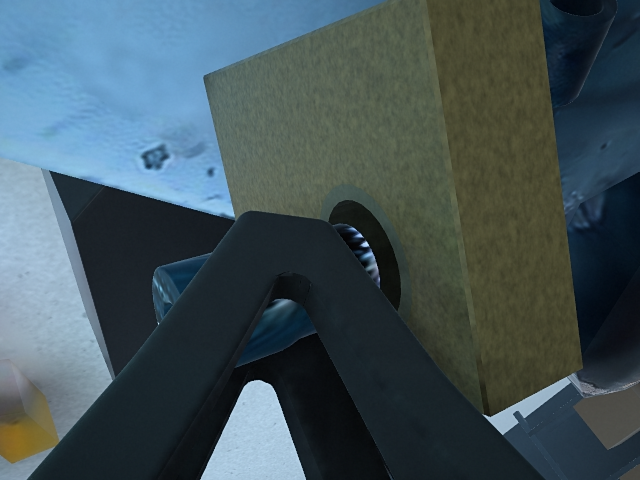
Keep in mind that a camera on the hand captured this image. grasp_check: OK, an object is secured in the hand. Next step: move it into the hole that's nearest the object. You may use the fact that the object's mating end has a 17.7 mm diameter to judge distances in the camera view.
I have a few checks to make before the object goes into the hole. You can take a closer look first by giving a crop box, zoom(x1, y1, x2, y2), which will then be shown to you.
zoom(240, 160, 490, 410)
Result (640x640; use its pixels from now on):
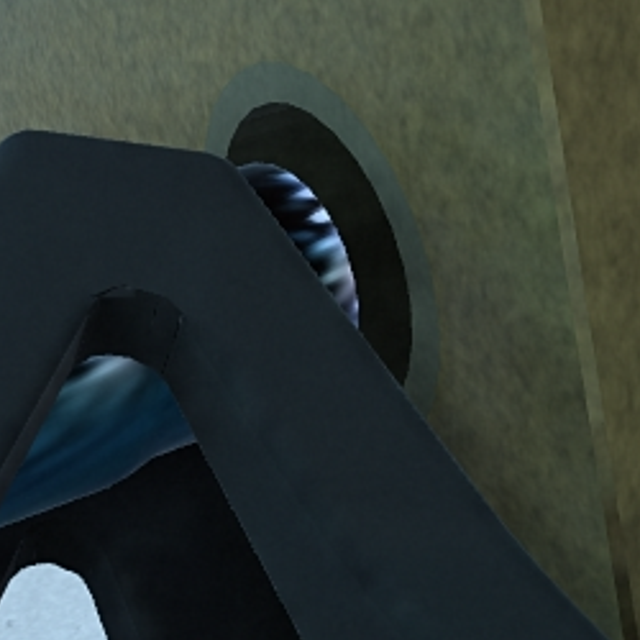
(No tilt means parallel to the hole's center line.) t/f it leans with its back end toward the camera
true
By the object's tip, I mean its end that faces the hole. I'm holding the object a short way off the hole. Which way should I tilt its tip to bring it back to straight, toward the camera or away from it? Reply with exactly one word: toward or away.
toward
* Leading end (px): (287, 278)
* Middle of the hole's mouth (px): (310, 263)
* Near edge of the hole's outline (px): (394, 234)
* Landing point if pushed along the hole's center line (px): (311, 270)
